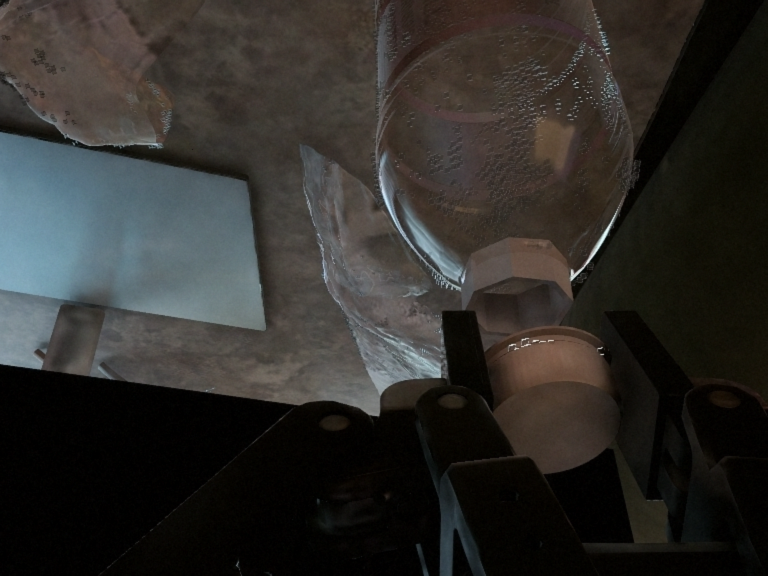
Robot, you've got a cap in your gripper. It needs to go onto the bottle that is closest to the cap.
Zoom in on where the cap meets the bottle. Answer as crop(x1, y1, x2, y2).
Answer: crop(400, 210, 730, 540)
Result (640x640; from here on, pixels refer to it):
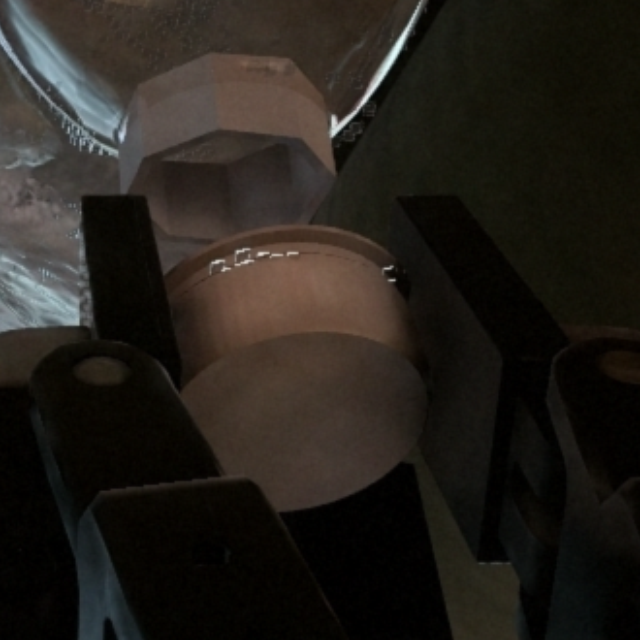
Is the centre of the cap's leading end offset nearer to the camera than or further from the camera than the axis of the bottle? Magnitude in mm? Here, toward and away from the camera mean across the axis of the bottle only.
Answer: nearer, 4.6 mm
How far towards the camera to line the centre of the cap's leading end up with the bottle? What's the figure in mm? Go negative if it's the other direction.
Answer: -4.6
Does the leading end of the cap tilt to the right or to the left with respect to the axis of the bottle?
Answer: left
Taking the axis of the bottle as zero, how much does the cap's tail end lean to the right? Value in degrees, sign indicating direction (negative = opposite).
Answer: 7
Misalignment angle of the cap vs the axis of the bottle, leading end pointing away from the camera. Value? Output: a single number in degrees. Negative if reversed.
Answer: 15
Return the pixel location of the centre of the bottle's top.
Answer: (227, 191)
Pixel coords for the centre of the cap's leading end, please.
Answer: (271, 328)
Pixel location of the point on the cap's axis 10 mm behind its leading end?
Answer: (292, 398)
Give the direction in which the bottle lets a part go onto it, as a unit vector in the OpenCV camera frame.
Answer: [0.00, -0.81, 0.59]
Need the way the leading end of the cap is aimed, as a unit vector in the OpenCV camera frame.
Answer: [-0.06, -0.62, 0.79]
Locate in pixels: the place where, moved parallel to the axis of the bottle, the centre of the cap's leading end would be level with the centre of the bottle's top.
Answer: (250, 166)
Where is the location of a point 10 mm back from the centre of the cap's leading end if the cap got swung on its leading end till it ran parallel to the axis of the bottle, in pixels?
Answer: (282, 414)
